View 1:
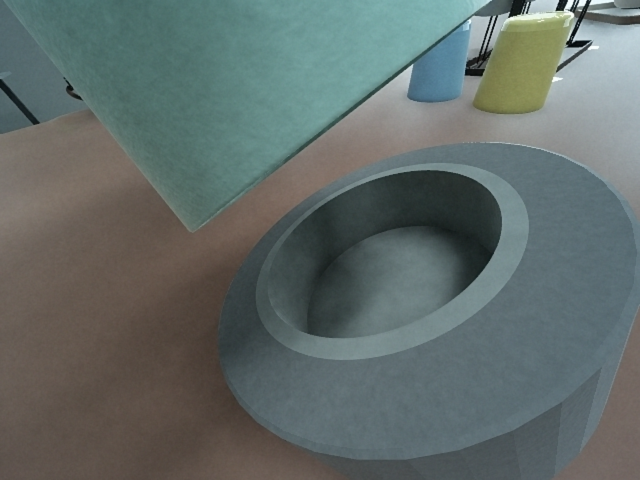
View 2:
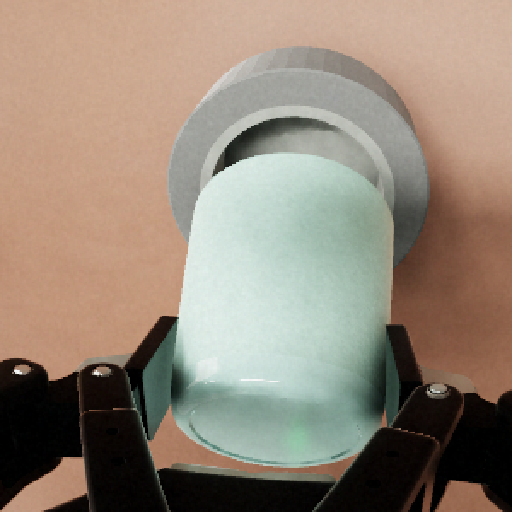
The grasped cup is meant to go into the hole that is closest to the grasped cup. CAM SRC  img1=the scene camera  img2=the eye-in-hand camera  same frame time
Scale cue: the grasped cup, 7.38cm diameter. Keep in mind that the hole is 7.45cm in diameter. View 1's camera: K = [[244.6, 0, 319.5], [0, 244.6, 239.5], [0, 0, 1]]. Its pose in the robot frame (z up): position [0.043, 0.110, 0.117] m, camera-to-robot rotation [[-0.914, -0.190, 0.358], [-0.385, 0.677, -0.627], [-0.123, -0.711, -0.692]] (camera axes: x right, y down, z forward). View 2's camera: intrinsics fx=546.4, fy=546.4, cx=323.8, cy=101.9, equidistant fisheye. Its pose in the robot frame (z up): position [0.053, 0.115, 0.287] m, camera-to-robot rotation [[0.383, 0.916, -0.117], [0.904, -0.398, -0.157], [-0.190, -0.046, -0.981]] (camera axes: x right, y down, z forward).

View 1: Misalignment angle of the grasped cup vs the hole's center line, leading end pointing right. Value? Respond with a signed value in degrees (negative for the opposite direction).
8
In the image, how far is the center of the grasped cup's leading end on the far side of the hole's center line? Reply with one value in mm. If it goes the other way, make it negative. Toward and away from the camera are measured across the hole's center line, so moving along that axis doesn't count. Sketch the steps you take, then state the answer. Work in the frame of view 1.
View 1: leading end at [318, 136], hole at [362, 233]
View 2: leading end at [292, 232], hole at [296, 198]
Let g be the gap along the axis, d the offset away from view 1's camera, and s the offset to the right in view 1
s ≈ 0.8 mm
In view 1 it looks 26.2 mm out along the axis: 0.83 g + 0.56 d = 26.2
In view 2 it looks 12.6 mm out along the axis: 0.47 g + 0.81 d - 0.35 s = 12.6
Solving: g = 34.2 mm, d = -4.0 mm
Answer: -4.0
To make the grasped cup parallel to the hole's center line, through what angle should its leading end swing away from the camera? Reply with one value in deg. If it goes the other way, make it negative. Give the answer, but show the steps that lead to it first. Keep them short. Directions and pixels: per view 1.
If it were straight, the grasped cup would be seen about 80° from end-on
It's seen about 91° from end-on
Its rear end leans 91 - 80 = 11° away from the camera, so its leading end points toward the camera
Answer: 11
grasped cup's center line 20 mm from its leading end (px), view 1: [265, 56]
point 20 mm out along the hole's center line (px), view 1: [337, 181]
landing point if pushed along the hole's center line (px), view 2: [299, 190]
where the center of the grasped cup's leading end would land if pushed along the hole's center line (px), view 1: [368, 238]
